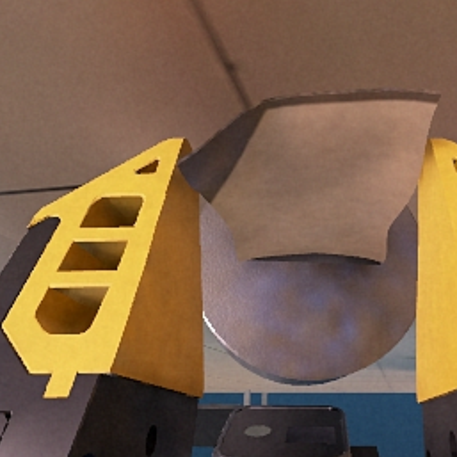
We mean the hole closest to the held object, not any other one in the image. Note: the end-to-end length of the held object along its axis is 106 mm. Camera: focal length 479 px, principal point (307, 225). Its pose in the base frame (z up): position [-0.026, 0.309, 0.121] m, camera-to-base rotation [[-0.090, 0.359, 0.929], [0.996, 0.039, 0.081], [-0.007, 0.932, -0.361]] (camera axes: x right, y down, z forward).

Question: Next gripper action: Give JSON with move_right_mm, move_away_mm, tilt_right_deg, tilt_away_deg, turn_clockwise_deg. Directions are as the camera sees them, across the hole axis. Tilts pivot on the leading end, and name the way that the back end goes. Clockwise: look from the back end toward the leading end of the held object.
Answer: {"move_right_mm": -0.4, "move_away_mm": 2.3, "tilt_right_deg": 5, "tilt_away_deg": 2, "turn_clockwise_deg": 0}

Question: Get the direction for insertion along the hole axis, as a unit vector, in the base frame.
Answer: [1.00, 0.00, 0.00]

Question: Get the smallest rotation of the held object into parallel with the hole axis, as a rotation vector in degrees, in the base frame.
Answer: [0, -1, -5]

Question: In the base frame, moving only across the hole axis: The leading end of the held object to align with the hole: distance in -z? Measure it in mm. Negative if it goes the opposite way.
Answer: 2.3

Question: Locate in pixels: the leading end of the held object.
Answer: (311, 257)

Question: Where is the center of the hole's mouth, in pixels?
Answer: (310, 255)

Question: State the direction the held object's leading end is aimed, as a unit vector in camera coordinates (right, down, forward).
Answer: [0.00, 0.35, 0.94]

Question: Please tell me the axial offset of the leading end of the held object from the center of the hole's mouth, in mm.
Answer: 4.7 mm

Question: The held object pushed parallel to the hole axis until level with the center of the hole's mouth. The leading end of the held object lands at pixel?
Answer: (309, 260)

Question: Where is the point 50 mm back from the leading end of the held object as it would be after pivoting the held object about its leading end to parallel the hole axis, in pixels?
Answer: (327, 207)

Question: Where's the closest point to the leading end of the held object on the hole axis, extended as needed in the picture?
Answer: (311, 251)
